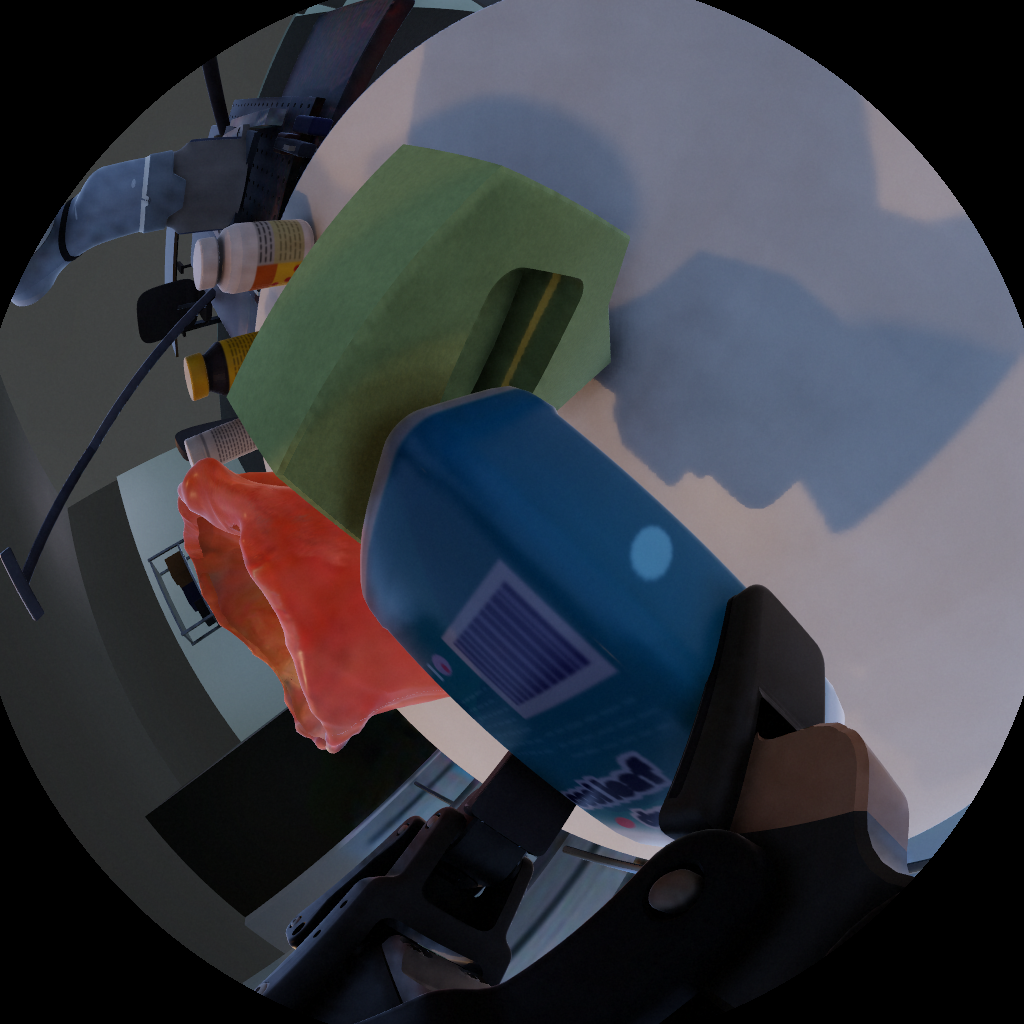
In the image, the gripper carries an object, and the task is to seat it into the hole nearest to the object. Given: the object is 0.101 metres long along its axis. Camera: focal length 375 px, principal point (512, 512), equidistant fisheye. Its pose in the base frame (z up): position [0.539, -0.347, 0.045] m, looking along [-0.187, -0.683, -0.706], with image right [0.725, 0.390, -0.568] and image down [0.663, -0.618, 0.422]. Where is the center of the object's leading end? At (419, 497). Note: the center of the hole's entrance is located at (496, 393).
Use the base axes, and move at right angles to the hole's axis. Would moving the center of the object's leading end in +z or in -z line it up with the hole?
-z
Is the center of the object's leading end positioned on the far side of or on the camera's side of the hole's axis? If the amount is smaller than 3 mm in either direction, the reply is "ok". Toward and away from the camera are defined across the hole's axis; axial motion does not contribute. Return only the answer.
camera's side
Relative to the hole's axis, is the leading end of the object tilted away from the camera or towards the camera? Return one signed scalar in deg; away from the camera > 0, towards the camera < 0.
0.7
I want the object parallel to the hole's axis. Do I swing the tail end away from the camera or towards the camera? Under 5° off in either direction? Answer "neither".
neither
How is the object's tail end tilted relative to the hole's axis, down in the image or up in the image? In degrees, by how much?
0.7° down
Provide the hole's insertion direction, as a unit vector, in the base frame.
[-1.00, 0.00, 0.00]
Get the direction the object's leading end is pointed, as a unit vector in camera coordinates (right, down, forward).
[-0.71, -0.67, 0.20]
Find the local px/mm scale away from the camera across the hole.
1.8
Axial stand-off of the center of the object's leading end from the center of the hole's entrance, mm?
7.9 mm
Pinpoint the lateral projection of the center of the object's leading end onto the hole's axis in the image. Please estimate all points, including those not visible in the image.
(520, 412)
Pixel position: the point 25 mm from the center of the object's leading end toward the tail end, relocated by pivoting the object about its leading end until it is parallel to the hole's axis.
(505, 581)
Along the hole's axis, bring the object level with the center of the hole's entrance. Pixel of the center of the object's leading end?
(396, 473)
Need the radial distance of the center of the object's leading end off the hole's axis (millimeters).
31.1
